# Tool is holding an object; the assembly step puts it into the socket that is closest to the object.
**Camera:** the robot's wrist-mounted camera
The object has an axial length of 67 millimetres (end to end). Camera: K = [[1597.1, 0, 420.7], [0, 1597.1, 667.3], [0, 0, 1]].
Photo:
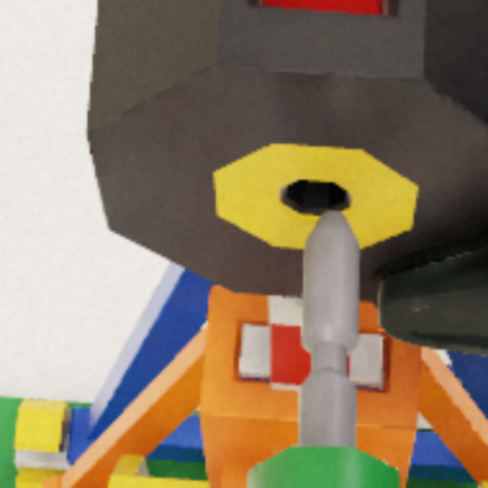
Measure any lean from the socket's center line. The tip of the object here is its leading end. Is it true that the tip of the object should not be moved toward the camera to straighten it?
No

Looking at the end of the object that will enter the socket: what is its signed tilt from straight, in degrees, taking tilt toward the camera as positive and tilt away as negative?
-10°

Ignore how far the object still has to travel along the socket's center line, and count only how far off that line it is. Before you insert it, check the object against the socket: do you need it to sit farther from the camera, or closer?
Farther

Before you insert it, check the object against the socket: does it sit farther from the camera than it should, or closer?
Closer

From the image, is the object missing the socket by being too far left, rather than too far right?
No
